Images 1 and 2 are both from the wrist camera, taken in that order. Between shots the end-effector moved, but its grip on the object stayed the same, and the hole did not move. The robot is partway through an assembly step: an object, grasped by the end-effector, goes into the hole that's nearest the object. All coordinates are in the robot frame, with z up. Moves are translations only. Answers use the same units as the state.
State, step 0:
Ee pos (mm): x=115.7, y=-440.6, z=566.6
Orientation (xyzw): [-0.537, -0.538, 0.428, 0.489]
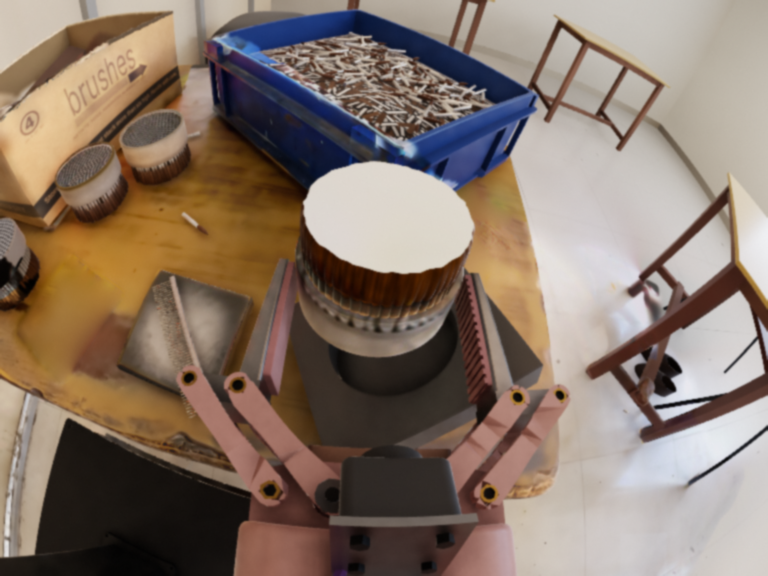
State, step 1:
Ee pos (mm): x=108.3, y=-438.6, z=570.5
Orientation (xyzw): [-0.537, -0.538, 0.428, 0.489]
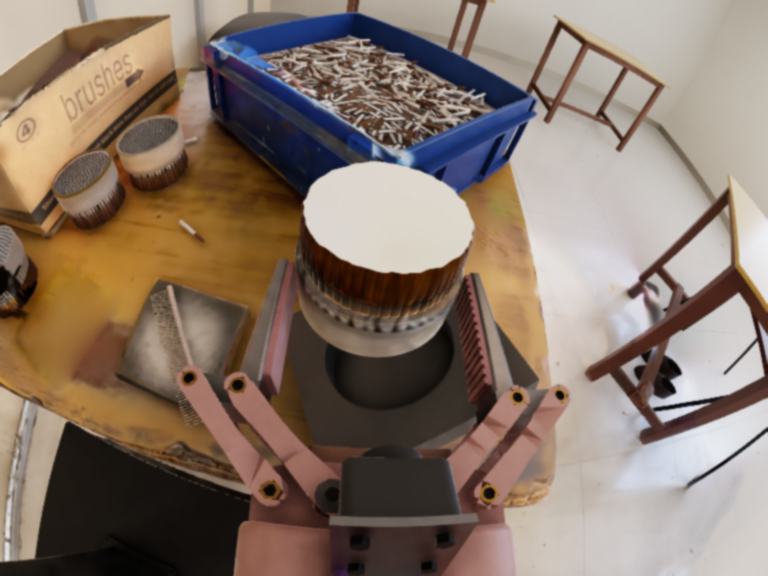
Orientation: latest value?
[-0.537, -0.538, 0.428, 0.489]
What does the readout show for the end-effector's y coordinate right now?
-438.6
